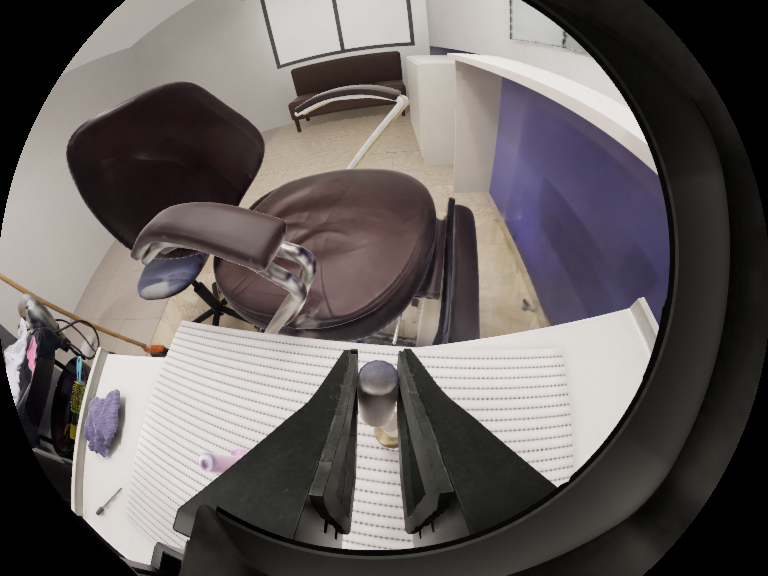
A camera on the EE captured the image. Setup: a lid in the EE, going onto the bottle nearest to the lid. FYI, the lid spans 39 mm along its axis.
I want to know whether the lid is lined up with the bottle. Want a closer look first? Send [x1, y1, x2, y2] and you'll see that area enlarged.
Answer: [320, 370, 420, 470]
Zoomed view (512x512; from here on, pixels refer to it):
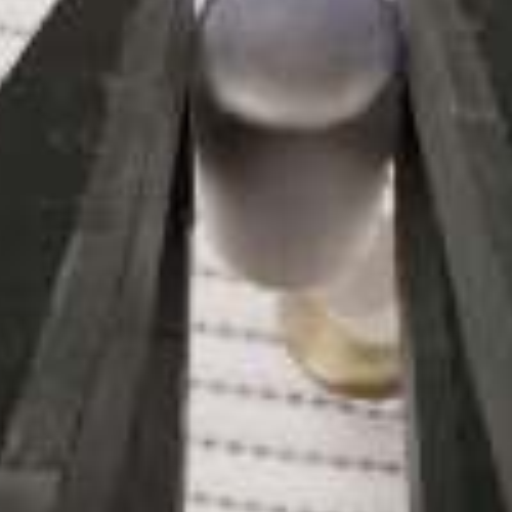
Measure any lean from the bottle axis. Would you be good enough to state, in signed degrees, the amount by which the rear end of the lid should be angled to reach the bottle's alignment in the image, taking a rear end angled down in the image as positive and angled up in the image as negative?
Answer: +7°
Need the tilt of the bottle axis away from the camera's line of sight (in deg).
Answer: 10
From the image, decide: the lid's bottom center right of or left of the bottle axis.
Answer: Left
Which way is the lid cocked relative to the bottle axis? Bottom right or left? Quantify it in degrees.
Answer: 8 degrees left
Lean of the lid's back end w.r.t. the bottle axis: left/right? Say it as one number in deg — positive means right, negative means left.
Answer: 8
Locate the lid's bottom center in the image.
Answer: [291, 214]
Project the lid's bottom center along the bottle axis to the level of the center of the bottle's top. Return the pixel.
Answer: [323, 256]
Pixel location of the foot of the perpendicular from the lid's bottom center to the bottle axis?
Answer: [330, 221]
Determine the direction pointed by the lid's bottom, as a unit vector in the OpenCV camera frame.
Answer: [-0.03, 0.70, 0.71]
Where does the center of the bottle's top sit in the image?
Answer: [356, 262]
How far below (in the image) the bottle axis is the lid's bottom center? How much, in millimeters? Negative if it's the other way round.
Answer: -0.7
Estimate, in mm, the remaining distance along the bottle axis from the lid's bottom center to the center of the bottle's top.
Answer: Unclear when looking along the axis: roughly 12 to 27 mm. A side view would help.
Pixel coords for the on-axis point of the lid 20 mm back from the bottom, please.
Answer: [294, 135]
